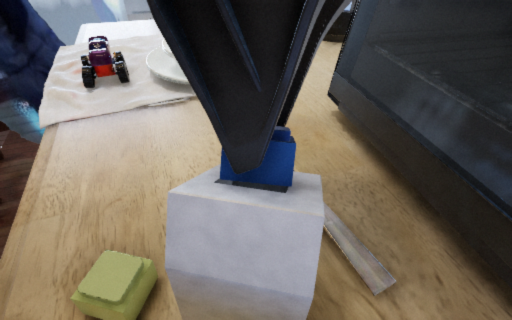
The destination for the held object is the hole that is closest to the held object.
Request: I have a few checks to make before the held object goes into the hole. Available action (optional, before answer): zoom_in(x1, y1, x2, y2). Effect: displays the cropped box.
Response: zoom_in(160, 120, 320, 280)
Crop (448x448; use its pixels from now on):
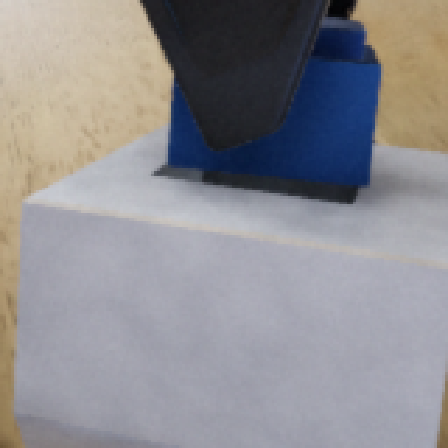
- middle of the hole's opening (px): [269, 166]
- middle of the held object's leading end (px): [274, 154]
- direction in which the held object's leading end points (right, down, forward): [-0.08, 0.98, 0.18]
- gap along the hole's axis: 2 mm
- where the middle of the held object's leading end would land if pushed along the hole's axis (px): [272, 166]
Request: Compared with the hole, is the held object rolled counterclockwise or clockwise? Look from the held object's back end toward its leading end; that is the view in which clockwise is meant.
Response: counterclockwise
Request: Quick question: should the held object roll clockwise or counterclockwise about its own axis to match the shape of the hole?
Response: clockwise
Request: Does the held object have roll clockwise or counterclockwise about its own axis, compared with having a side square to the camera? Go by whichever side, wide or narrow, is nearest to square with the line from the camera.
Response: clockwise
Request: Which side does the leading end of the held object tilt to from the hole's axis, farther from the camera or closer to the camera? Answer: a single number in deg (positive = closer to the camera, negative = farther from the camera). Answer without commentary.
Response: 0
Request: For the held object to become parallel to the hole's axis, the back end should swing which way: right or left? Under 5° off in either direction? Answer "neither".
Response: neither
